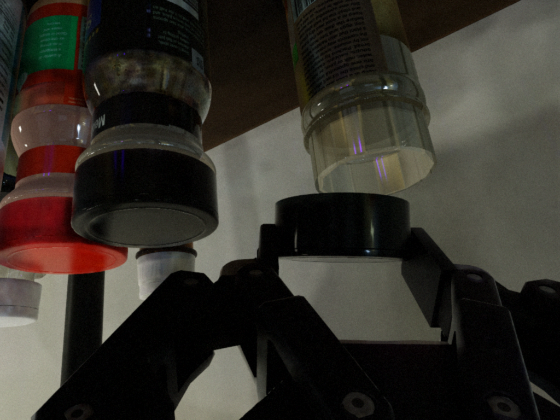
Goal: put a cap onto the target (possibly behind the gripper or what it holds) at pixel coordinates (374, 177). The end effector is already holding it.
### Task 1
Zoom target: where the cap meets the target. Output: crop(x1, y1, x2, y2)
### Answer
crop(160, 70, 460, 370)
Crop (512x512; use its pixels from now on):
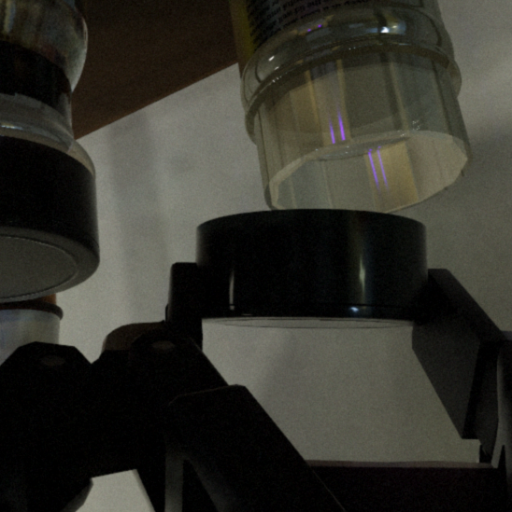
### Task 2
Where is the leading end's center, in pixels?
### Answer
(308, 231)
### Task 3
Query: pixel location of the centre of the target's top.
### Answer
(366, 183)
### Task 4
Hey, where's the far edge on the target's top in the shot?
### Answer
(369, 217)
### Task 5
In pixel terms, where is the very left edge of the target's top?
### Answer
(270, 202)
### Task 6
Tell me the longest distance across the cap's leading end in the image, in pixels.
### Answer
230
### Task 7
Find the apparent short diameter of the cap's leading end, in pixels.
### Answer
40
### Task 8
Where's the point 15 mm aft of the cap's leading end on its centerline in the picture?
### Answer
(308, 293)
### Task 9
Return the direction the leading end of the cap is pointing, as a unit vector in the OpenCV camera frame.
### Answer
[0.02, -0.99, 0.16]
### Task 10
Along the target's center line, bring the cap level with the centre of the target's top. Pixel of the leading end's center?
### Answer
(301, 189)
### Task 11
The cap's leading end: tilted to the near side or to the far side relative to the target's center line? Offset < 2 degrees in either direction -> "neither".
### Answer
near side
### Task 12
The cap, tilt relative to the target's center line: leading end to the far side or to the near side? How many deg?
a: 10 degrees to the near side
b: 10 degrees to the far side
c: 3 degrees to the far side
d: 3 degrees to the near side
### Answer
a
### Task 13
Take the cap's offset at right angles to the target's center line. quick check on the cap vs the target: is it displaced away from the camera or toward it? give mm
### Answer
toward the camera, 4.2 mm
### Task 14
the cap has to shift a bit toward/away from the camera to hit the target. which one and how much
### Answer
away, 4.2 mm
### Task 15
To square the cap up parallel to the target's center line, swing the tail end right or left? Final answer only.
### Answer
right
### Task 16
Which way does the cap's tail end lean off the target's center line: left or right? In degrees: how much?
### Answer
10 degrees left
